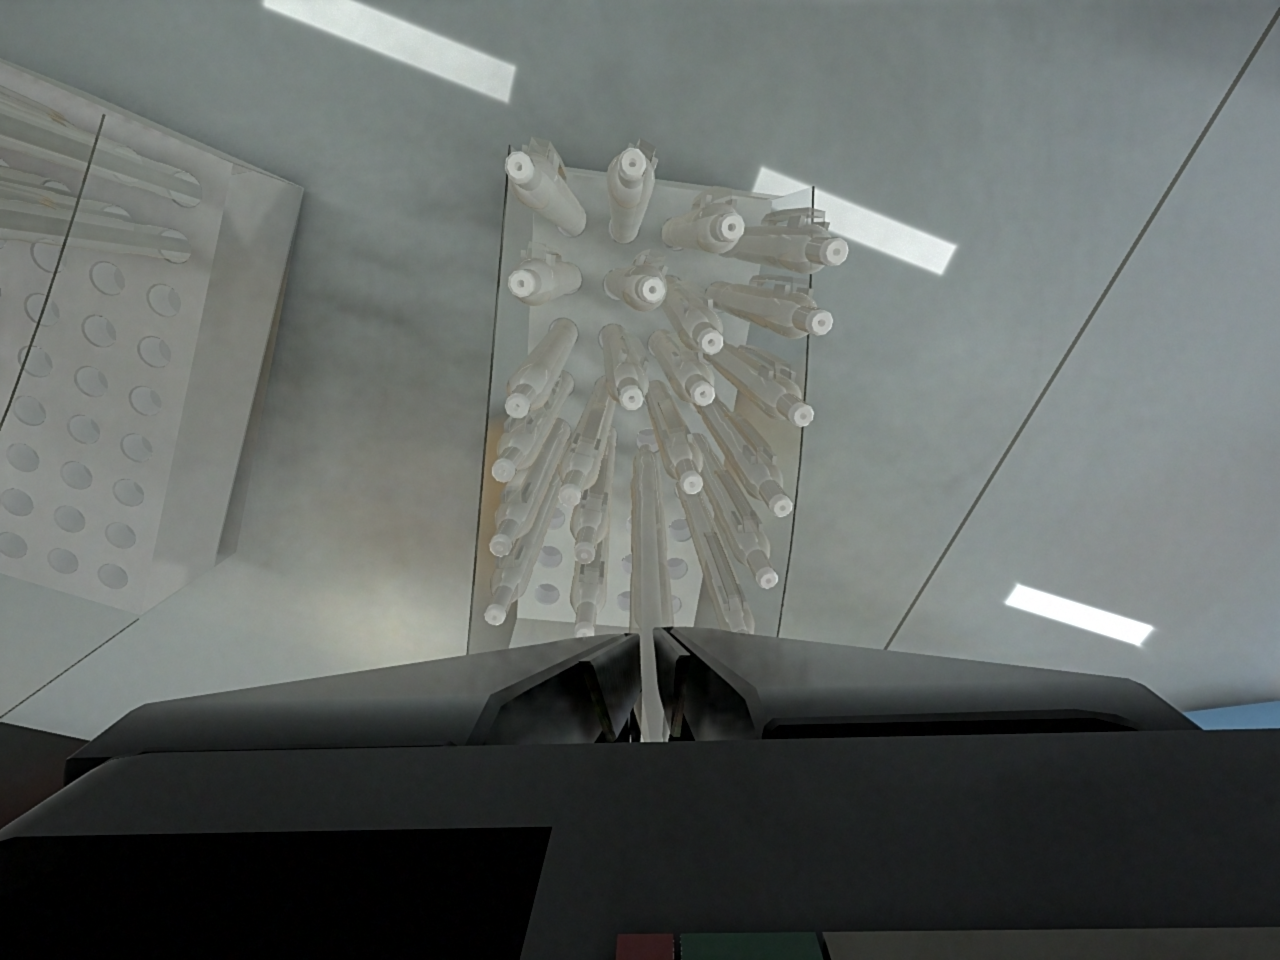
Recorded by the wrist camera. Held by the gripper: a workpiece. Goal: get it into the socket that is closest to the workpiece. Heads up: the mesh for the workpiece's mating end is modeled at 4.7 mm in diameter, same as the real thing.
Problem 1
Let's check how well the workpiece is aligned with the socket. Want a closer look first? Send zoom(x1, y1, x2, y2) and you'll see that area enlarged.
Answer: zoom(590, 390, 690, 490)
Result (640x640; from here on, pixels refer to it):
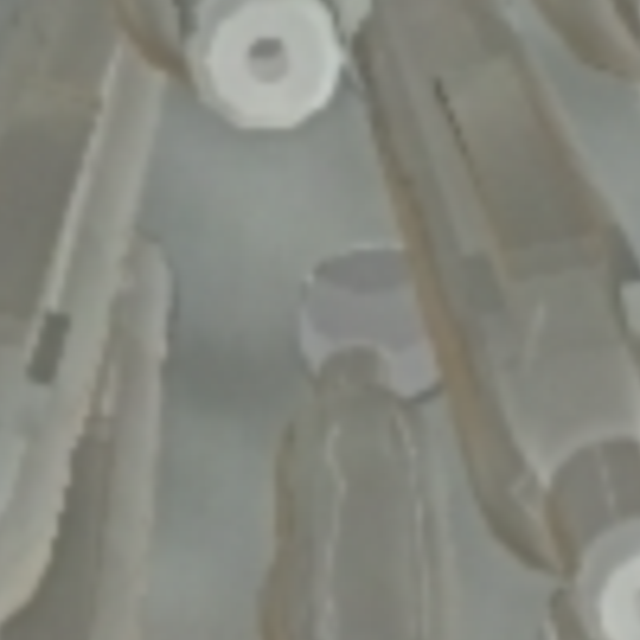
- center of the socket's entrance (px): (381, 328)
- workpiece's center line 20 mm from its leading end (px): (361, 500)
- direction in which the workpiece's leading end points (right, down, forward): [0.00, -0.39, 0.92]
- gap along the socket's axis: 2.3 mm
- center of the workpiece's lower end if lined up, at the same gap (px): (382, 341)
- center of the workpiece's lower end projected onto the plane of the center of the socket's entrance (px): (356, 359)
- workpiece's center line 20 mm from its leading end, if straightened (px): (367, 500)

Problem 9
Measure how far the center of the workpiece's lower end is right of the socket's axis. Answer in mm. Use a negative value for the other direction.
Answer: -1.6

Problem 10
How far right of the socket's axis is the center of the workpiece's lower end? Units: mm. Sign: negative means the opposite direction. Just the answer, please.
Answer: -1.6

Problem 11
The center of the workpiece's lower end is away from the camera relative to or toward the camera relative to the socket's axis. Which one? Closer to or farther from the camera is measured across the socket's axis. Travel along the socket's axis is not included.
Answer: away
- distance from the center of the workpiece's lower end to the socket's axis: 2.4 mm
